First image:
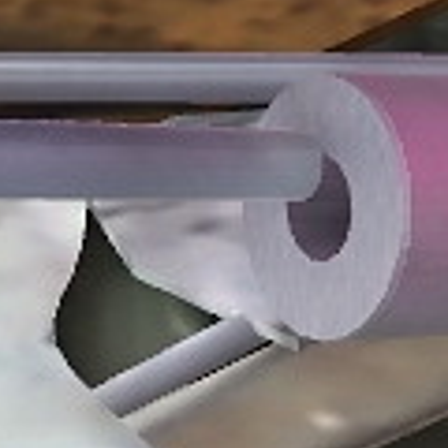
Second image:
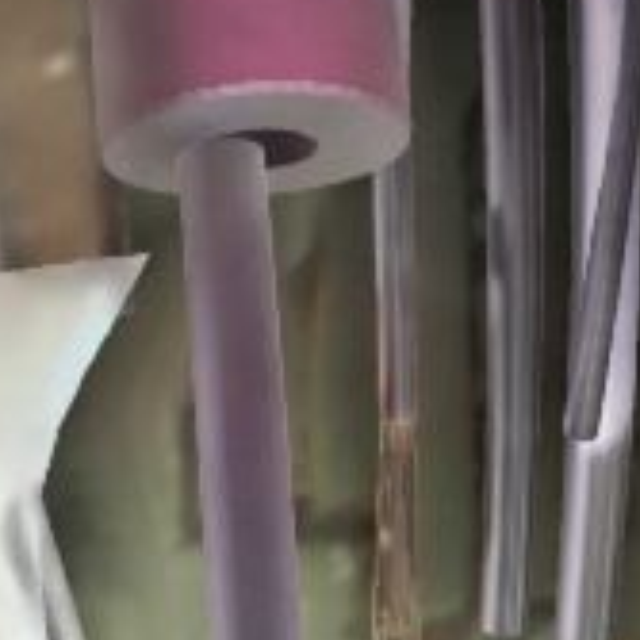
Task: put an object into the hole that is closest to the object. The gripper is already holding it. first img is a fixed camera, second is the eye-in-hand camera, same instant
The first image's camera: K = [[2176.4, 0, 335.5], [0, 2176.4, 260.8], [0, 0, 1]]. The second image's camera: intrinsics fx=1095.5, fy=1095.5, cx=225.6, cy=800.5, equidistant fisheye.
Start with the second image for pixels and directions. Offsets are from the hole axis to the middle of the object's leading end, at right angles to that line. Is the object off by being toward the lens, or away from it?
Toward the lens, 2 mm.
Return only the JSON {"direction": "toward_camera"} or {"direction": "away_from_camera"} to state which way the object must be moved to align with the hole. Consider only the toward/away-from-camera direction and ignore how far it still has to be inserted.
{"direction": "away_from_camera"}
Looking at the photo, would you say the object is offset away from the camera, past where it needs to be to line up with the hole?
No
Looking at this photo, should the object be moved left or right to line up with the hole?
It should be moved right.
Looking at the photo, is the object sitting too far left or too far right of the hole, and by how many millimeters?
Too far left, 2 mm
